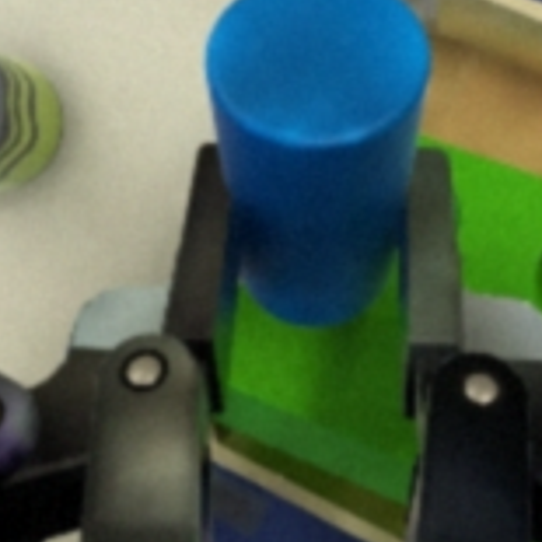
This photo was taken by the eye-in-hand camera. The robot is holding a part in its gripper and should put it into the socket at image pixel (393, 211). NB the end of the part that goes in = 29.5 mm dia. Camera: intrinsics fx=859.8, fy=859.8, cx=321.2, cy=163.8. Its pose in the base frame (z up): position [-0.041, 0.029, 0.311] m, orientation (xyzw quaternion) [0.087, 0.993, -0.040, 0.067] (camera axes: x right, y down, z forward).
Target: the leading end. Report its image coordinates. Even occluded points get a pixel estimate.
(316, 254)
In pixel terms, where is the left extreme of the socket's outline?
(325, 206)
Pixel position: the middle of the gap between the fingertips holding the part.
(322, 187)
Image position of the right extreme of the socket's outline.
(462, 216)
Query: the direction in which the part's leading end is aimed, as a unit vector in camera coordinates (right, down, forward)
[-0.01, 0.53, 0.85]
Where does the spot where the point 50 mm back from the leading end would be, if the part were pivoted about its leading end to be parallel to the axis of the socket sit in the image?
(313, 95)
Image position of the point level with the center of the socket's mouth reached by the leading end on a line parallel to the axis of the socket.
(316, 300)
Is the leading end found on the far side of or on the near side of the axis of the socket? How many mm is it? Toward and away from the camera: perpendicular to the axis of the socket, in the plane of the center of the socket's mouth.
Near side, 22.6 mm
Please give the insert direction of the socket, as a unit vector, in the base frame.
[0.20, 0.44, -0.88]
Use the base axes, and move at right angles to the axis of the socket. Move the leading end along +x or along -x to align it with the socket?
-x
